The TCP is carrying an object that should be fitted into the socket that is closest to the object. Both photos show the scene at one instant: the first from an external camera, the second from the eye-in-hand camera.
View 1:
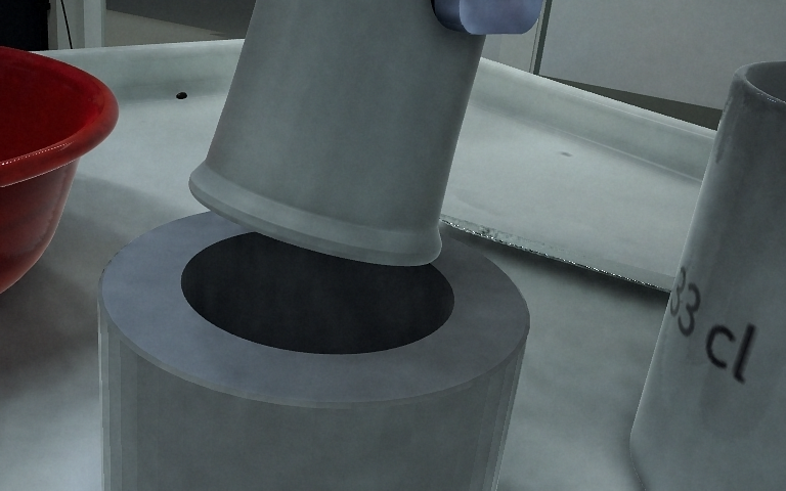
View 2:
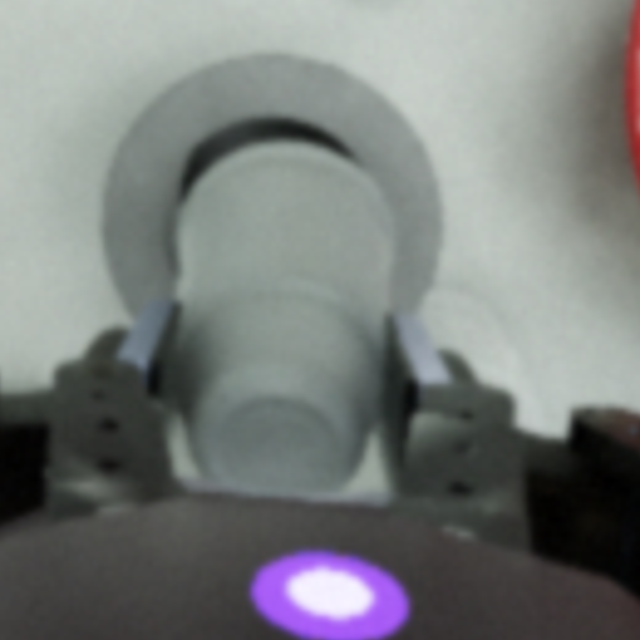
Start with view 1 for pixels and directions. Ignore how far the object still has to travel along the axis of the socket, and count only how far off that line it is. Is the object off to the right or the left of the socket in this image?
The left

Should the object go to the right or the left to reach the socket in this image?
The right

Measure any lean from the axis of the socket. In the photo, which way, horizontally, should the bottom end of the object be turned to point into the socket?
Right

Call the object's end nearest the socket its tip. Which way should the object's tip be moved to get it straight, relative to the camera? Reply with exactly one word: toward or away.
away

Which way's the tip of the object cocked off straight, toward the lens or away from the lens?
Toward

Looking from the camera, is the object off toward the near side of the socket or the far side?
Far side

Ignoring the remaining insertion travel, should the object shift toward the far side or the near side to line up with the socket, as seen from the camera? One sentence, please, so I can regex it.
It should shift toward the near side.

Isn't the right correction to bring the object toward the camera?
Yes
